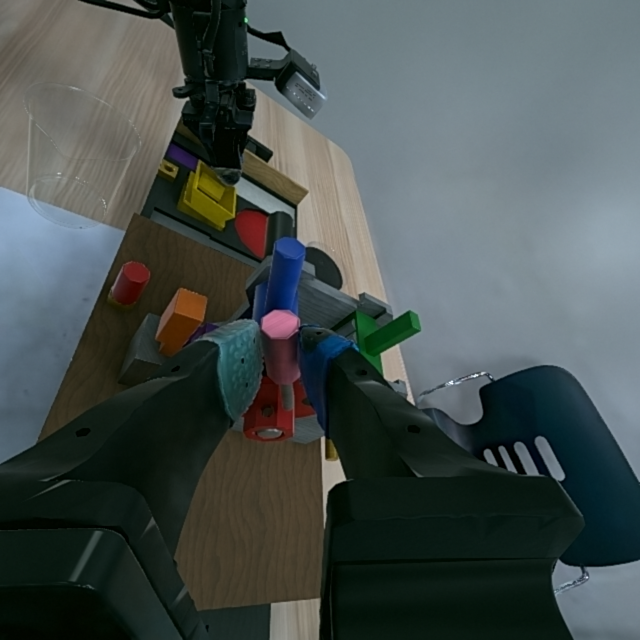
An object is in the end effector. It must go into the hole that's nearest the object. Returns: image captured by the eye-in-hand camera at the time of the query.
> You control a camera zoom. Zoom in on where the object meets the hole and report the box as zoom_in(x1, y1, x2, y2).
zoom_in(230, 360, 330, 460)
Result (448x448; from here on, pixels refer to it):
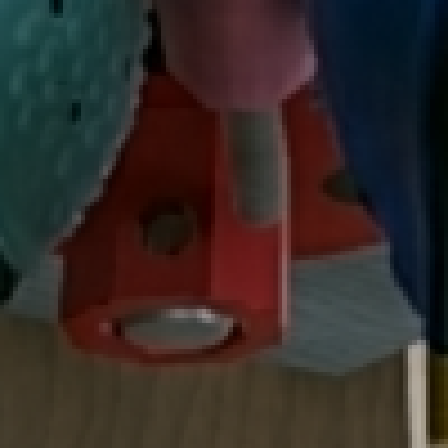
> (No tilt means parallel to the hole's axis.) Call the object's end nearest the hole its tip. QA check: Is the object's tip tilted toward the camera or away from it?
The tip is tilted 4° toward the camera.
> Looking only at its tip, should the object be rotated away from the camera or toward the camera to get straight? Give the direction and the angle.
Away from the camera, 4°
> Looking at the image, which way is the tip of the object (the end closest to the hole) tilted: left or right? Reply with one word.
left
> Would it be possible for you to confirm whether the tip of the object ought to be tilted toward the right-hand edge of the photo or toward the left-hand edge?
It ought to be tilted toward the right-hand edge.
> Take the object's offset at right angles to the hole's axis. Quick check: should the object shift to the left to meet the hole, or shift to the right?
It should shift to the left.
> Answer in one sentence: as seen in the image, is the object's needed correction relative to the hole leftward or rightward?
Its needed correction is leftward.
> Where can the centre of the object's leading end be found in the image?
[260, 212]
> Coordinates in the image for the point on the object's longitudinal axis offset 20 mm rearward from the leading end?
[250, 110]
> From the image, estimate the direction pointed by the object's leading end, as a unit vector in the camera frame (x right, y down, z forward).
[-0.03, 0.64, 0.77]
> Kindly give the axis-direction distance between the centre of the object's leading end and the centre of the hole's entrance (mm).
1.3 mm
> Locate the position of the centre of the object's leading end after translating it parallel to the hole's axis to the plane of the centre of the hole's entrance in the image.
[261, 217]
